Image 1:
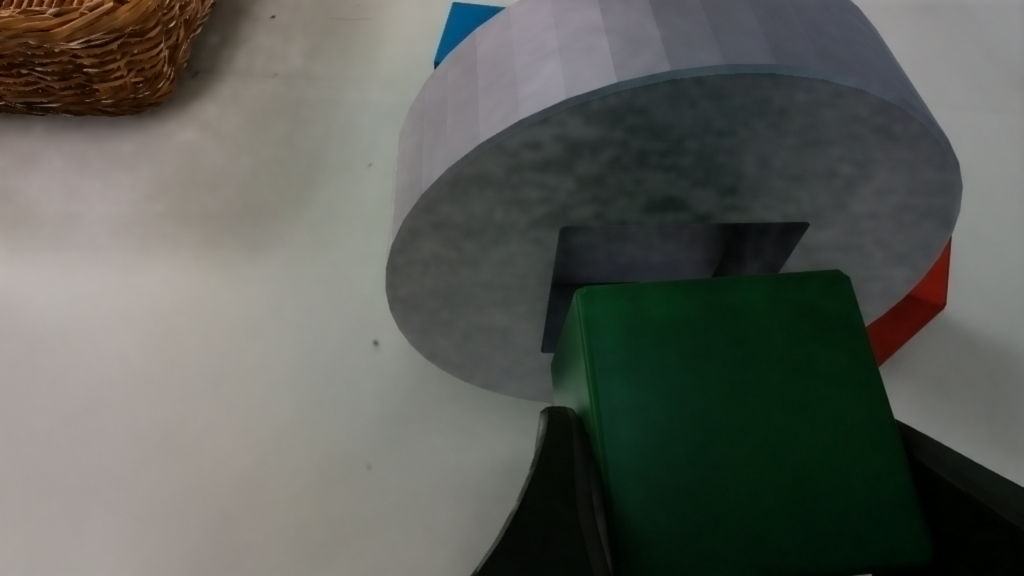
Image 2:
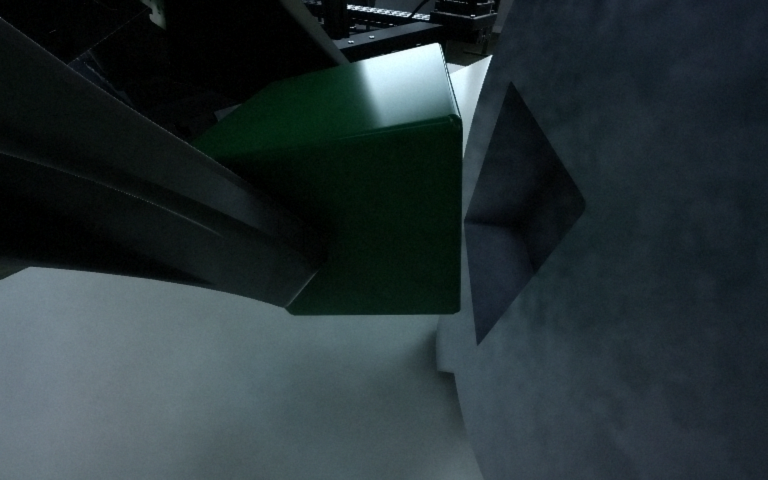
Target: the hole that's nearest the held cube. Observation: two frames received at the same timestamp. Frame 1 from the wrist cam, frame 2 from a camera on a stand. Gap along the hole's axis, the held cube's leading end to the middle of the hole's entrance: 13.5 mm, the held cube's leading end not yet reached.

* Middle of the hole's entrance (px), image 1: [658, 296]
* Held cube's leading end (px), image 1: [675, 322]
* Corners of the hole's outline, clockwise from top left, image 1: [560, 226], [812, 221], [729, 347], [540, 353]
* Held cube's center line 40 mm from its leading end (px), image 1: [714, 522]
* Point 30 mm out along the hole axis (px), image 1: [684, 414]
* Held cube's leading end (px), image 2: [451, 179]
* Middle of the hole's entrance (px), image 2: [493, 217]
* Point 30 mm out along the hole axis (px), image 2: [386, 207]
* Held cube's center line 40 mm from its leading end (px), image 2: [308, 196]
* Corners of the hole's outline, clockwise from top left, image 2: [510, 79], [588, 205], [477, 347], [463, 221]
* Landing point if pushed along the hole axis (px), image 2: [505, 184]
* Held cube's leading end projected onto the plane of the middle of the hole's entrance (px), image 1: [663, 270]
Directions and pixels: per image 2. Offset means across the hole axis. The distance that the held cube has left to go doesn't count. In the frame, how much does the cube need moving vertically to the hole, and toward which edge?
8.9 mm, toward the bottom edge
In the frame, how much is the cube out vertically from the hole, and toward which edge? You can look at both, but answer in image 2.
8.9 mm, toward the top edge
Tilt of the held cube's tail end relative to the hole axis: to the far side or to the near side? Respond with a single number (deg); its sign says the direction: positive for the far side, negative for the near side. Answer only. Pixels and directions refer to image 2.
6
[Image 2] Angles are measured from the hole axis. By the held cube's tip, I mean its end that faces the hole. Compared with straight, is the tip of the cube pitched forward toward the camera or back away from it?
The tip is pitched forward toward the camera.
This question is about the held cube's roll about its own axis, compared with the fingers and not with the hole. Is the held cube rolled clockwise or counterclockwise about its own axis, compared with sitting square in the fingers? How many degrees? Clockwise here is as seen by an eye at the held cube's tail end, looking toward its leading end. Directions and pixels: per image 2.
Counterclockwise, 1 deg
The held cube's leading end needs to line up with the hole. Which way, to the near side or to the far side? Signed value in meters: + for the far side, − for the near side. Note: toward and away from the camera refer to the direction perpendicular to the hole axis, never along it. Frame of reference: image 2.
0.0053
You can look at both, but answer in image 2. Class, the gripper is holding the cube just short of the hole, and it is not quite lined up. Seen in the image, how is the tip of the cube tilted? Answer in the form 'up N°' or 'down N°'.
up 11°
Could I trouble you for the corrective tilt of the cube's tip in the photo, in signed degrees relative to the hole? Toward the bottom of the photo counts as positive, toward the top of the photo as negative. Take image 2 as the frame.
+11°
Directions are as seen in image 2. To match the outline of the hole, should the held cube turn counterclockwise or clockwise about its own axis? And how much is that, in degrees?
Clockwise, 1 deg
